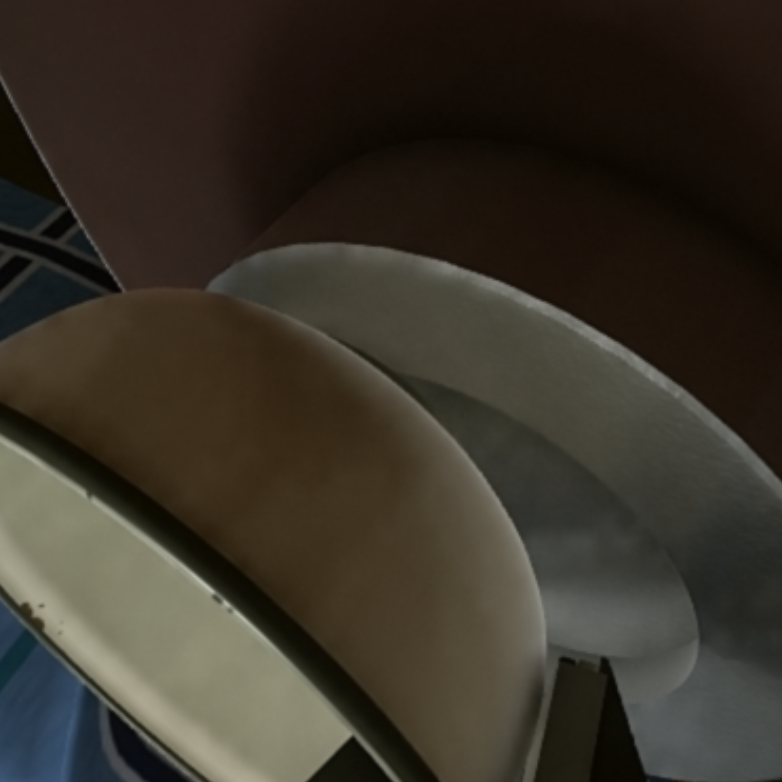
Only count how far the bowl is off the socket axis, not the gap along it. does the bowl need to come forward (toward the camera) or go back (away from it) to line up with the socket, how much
back, 9 mm
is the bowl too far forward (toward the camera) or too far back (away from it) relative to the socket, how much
too far forward, 9 mm
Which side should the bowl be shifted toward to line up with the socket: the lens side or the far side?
the far side
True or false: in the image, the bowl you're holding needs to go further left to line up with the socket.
False
